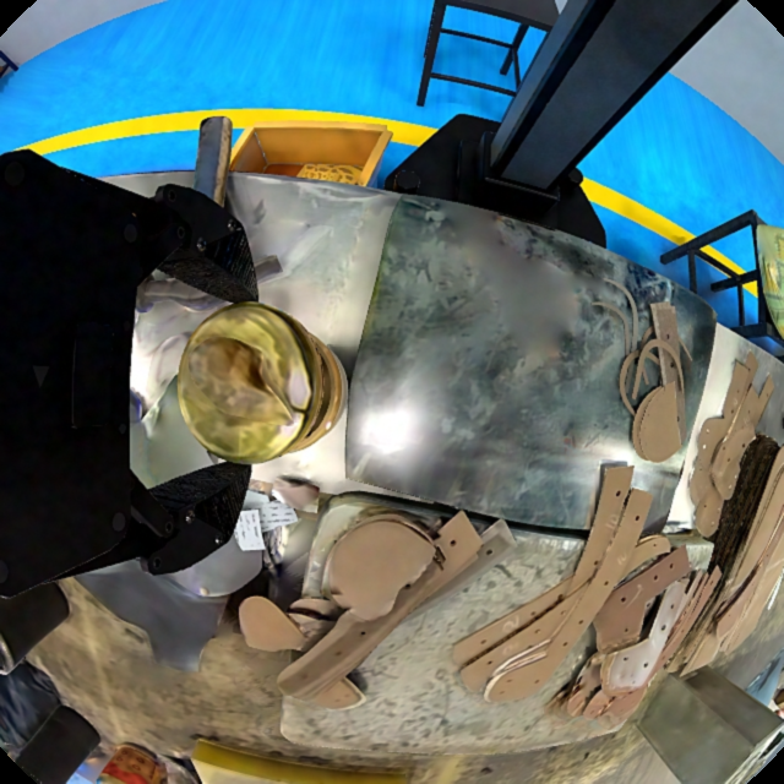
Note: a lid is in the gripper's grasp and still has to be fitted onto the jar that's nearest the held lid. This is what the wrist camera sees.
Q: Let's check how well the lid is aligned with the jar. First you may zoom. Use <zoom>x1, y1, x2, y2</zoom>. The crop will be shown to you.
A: <zoom>130, 250, 390, 510</zoom>
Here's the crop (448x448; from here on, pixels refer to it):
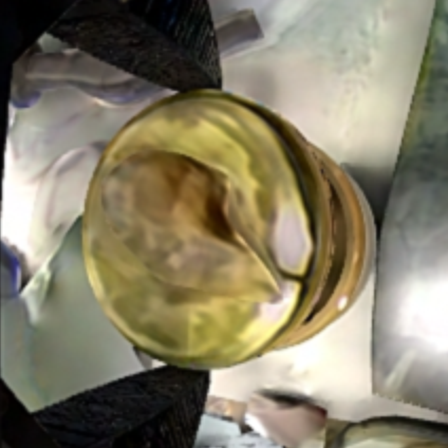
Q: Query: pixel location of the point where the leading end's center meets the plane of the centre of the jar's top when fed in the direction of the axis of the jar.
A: (232, 231)
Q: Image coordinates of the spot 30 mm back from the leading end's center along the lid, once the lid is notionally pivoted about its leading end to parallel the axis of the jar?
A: (169, 227)
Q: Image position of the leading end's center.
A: (205, 229)
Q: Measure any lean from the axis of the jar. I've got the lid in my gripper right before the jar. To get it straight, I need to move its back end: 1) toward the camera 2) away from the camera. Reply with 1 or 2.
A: 1
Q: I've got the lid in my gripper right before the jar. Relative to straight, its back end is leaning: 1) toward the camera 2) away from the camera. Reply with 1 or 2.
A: 2
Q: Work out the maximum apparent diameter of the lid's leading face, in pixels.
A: 272 px
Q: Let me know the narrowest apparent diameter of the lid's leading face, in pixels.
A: 236 px
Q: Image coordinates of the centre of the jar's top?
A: (243, 239)
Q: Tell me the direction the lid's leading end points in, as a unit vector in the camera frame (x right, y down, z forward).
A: [0.09, 0.00, 1.00]
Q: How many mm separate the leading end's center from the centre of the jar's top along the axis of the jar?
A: Hard to tell at this size: probably 12 to 36 mm. A closer look would settle it.
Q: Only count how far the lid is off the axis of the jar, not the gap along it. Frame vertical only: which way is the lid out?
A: Toward the top
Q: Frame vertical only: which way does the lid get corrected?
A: Toward the bottom
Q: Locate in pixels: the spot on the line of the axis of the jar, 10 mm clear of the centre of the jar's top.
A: (235, 239)
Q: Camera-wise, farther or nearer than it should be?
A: Farther
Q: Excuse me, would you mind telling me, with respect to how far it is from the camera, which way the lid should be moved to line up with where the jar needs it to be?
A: Nearer the camera
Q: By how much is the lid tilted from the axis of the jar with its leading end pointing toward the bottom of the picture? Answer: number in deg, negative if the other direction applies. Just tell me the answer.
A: 0.1
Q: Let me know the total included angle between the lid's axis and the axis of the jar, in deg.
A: 9.0°
